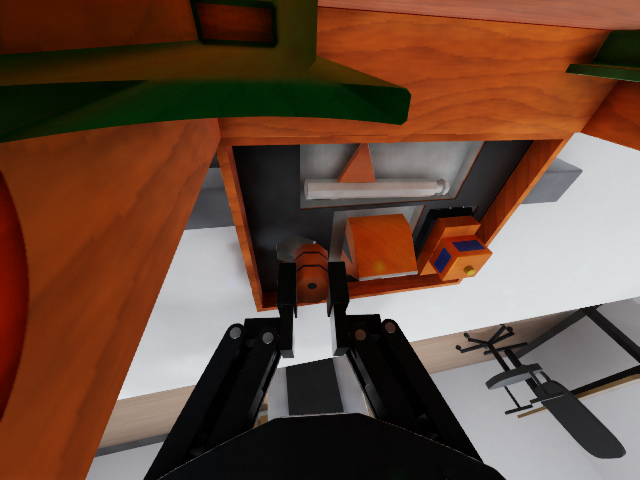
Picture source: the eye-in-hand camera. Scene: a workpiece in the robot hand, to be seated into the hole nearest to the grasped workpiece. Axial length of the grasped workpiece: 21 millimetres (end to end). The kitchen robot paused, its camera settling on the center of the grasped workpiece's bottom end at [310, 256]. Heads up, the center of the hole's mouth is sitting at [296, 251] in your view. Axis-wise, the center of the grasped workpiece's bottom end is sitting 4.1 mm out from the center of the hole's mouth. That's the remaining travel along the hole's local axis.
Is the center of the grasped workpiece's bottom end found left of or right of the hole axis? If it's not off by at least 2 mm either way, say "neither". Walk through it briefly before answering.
Leading end at [310, 256], hole at [296, 251]
Gap along the axis ≈ 4.1 mm
Pushed straight in, it lands at [309, 249]
Its miss has a component of 12.7 px right
Scale that way ≈ 2.14 px/mm
Offset = 12.7 / 2.14 = 5.9 mm
Answer: Right
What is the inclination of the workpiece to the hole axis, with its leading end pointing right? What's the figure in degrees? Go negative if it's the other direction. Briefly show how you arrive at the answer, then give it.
Leading end at [310, 256]
20 mm back along its center line: [312, 289]
If it were straight, that would be at [318, 292]
The difference has a component of 5.7 px left
At about 2.56 px/mm, that's 5.7 / 2.56 = 2.2 mm
Its tail end leans asin(2.2 / 20) = 6° that way, so its leading end points right
Answer: 6
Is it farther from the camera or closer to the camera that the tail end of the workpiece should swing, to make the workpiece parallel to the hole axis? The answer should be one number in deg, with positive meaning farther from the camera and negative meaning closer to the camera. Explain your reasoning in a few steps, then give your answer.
Leading end at [310, 256]
20 mm back along its center line: [312, 289]
If it were straight, that would be at [318, 292]
The difference has a component of 3.9 px closer to the camera
At about 1.45 px/mm, that's 3.9 / 1.45 = 2.7 mm
Its tail end leans asin(2.7 / 20) = 8° that way, so its leading end points farther from the camera
Answer: 8
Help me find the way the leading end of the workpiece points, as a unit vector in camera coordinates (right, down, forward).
[-0.06, -0.59, 0.80]
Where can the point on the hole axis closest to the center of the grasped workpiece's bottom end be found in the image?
[297, 257]
